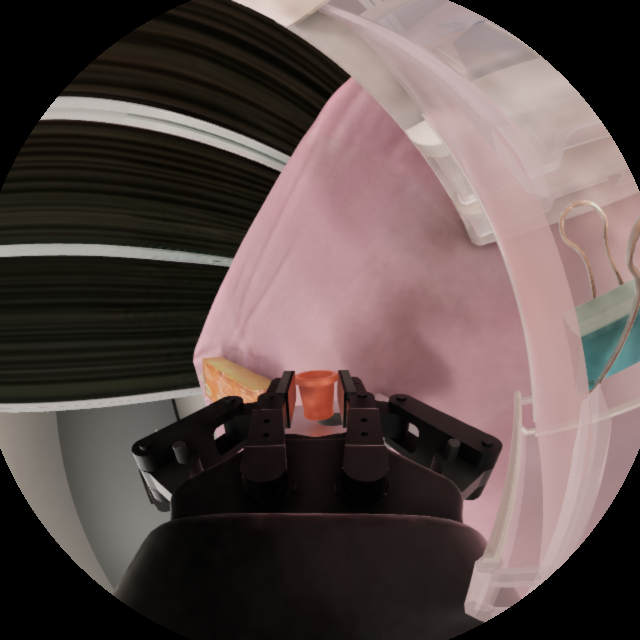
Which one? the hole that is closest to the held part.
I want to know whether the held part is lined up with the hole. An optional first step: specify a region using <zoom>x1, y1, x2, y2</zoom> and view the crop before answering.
<zoom>260, 320, 380, 440</zoom>
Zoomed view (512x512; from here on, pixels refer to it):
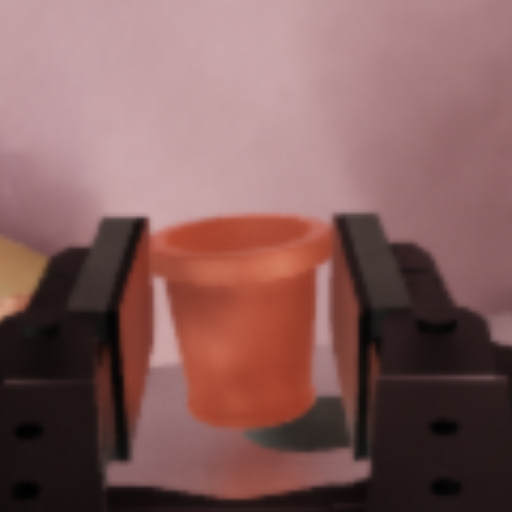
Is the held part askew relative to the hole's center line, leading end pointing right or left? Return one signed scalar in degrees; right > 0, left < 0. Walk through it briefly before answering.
Leading end at [251, 404]
20 mm back along its center line: [242, 290]
If it were straight, that would be at [239, 288]
The difference has a component of 2.1 px right
At about 6.24 px/mm, that's 2.1 / 6.24 = 0.3 mm
Its tail end leans asin(0.3 / 20) = 1° that way, so its leading end points left
Answer: -1
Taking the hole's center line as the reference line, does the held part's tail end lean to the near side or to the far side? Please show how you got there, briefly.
If it were straight, the held part would be seen about 71° from end-on
It's seen about 67° from end-on
Its tail end leans 71 - 67 = 4° to the near side, so its leading end points to the far side
Answer: Near side
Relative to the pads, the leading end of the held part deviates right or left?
Right
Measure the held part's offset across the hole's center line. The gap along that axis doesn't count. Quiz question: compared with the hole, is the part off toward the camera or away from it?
Toward it
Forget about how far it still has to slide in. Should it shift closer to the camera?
No
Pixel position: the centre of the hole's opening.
[320, 421]
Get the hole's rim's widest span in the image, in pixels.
159
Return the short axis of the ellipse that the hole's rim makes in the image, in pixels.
55
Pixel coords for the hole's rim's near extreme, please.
[326, 451]
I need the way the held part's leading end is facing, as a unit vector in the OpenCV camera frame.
[0.07, 1.00, 0.00]
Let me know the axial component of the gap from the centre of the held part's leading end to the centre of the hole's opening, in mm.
6.3
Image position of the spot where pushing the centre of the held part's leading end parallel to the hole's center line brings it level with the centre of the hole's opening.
[254, 438]
